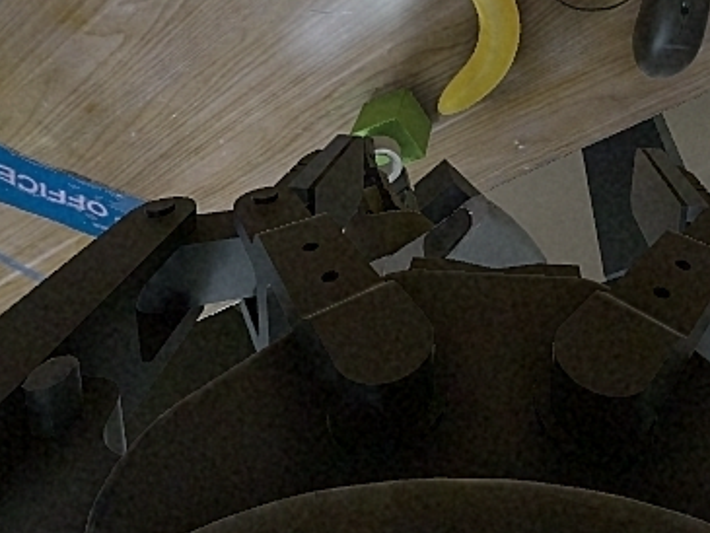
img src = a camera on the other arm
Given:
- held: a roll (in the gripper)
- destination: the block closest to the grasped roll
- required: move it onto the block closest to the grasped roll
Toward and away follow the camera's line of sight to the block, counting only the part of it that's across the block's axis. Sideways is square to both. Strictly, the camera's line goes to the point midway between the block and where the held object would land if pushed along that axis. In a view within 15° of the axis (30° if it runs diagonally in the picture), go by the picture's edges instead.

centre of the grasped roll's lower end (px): [378, 153]
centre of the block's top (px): [387, 147]
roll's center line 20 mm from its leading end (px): [379, 165]
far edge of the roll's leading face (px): [374, 171]
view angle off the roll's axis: 33°
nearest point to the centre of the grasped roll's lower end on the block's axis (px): [384, 156]
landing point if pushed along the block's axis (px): [381, 144]

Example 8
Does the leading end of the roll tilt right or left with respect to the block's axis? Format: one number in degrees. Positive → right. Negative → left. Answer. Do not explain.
-13

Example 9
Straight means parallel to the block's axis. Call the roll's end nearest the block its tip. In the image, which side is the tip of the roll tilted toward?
Left

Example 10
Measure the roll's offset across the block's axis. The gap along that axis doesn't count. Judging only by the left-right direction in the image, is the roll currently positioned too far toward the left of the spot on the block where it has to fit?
Yes

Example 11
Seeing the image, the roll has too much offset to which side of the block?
The left

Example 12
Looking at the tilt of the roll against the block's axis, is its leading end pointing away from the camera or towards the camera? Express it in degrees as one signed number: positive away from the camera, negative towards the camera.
15

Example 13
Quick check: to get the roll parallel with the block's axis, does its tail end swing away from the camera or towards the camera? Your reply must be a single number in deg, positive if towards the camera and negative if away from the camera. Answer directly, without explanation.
-15

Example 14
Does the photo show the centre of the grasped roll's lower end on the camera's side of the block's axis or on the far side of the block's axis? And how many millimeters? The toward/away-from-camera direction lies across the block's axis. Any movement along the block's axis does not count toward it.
Hard to tell from this view: somewhere between 4 mm to the camera's side and 7 mm to the far side. A closer look or another angle would help.
